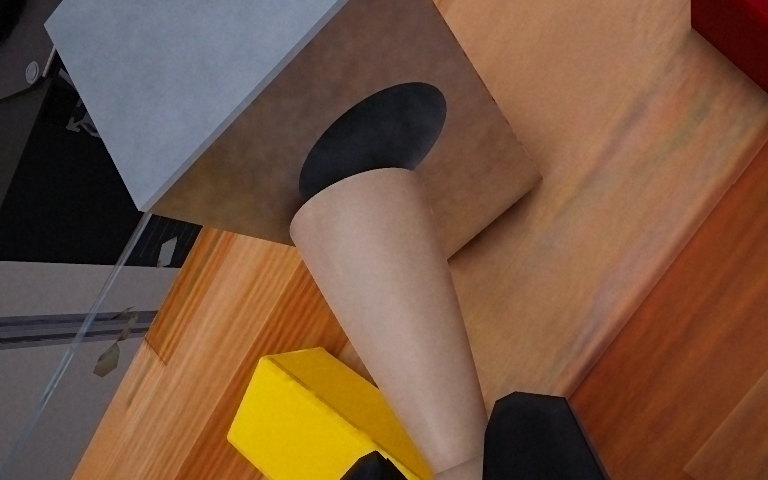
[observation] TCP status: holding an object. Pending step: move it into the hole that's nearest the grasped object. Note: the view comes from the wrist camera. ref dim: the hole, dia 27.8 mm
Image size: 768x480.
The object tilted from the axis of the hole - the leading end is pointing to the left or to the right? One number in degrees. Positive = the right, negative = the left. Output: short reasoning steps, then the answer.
Leading end at (357, 211)
30 mm back along its center line: (430, 381)
If it were straight, that would be at (465, 361)
The difference has a component of 39.6 px to the left
At about 6.83 px/mm, that's 39.6 / 6.83 = 5.8 mm
Its tail end leans asin(5.8 / 30) = 11° that way, so its leading end points to the right
=> 11
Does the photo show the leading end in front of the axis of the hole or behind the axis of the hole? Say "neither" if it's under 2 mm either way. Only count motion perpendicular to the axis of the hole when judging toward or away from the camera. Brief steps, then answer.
Leading end at (357, 211), hole at (375, 152)
Gap along the axis ≈ 4.0 mm
Pushed straight in, it lands at (345, 193)
Its miss has a component of 14.8 px away from the viewer
Scale that way ≈ 2.95 px/mm
Offset = 14.8 / 2.95 = 5.0 mm
=> behind
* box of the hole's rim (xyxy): [299, 82, 446, 211]
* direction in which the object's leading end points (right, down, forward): [-0.37, -0.85, 0.38]
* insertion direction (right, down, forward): [-0.54, -0.75, 0.37]
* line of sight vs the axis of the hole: 60°
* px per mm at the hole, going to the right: 6.2
